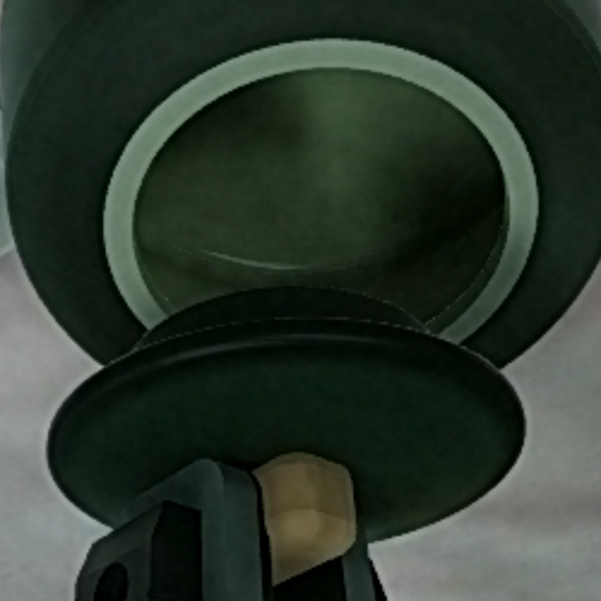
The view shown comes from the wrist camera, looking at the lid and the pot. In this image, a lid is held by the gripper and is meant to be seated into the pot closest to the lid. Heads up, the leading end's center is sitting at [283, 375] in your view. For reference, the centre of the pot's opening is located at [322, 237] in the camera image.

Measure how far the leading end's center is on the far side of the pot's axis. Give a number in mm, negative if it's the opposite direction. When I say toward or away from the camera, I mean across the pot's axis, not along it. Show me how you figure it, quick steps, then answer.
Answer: Leading end at [283, 375], pot at [322, 237]
Gap along the axis ≈ 11.0 mm
Pushed straight in, it lands at [279, 320]
Its miss has a component of 78.6 px to the far side
Scale that way ≈ 5.6 px/mm
Offset = 78.6 / 5.6 = 14.0 mm
=> 14.0
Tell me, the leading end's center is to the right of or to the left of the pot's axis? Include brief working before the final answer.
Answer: Leading end at [283, 375], pot at [322, 237]
Gap along the axis ≈ 11.0 mm
Pushed straight in, it lands at [279, 320]
Its miss has a component of 51.8 px left
Scale that way ≈ 7.24 px/mm
Offset = 51.8 / 7.24 = 7.2 mm
=> Left
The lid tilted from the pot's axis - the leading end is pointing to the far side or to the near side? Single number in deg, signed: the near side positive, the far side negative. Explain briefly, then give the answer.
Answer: If it were straight, the lid would be seen about 44° from end-on
It's seen about 60° from end-on
Its back end leans 60 - 44 = 16° to the far side, so its leading end points to the near side
=> 16
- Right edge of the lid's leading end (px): [439, 362]
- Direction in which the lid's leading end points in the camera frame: [-0.06, -0.79, 0.61]
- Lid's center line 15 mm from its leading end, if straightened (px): [289, 460]
